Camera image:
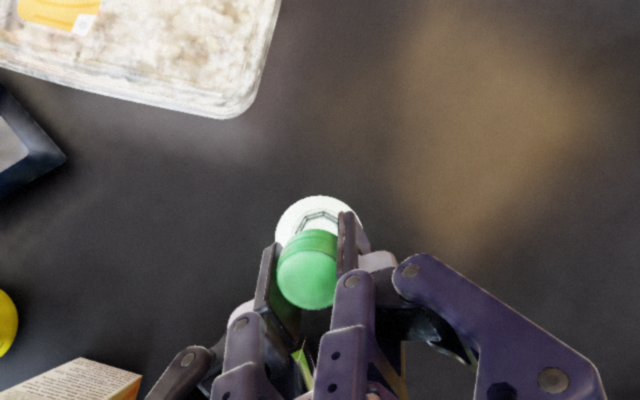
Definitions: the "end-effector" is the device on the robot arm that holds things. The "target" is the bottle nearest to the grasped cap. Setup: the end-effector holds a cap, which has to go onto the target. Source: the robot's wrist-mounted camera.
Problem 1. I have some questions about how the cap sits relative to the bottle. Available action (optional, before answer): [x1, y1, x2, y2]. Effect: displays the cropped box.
[260, 200, 420, 360]
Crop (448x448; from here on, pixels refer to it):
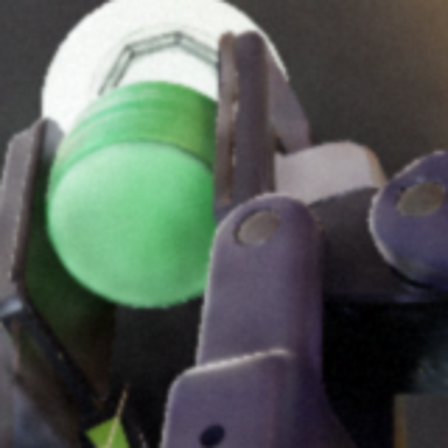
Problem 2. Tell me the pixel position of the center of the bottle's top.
(170, 102)
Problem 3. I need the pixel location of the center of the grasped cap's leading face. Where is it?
(156, 163)
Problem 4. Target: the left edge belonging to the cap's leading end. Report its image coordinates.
(62, 159)
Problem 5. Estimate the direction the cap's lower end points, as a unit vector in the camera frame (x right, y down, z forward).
[0.08, -0.32, 0.94]
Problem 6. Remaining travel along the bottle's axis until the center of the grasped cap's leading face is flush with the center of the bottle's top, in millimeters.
Unclear from nearly end-on: probably 7 to 28 mm. A side view would settle it.
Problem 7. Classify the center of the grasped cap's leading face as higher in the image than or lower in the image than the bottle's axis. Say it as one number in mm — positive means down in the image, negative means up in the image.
8.7
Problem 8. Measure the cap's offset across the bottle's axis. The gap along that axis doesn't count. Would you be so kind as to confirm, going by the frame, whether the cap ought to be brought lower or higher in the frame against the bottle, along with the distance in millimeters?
Higher, 8.7 mm
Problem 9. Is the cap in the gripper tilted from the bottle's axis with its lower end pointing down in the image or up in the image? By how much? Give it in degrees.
25° up
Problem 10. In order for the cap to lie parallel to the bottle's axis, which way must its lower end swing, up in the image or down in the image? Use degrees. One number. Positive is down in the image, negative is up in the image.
25
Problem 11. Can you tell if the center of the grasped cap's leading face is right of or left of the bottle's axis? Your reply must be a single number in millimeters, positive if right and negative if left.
-2.0
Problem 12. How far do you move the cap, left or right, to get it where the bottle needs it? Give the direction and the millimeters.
2.0 mm right
